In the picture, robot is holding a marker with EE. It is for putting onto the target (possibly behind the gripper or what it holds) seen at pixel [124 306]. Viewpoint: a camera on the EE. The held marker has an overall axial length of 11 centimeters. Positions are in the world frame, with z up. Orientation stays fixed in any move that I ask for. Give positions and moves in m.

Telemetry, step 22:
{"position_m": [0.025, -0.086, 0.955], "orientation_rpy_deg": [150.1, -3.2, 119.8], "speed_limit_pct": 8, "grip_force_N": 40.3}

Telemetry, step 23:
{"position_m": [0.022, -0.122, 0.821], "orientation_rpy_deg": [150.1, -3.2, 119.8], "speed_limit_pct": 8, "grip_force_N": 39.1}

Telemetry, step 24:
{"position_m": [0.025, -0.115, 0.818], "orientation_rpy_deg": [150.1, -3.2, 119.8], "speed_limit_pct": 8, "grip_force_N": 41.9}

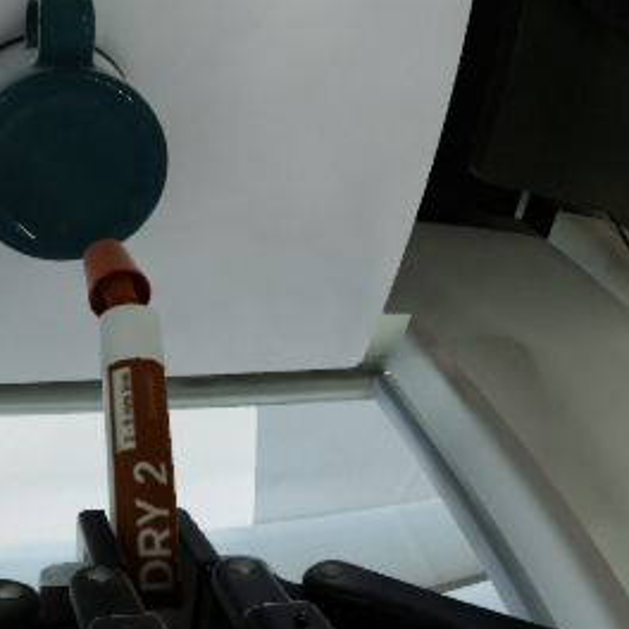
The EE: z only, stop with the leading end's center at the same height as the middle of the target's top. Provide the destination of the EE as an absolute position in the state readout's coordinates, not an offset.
[0.025, -0.115, 0.813]

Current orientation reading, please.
[150.1, -3.2, 119.8]
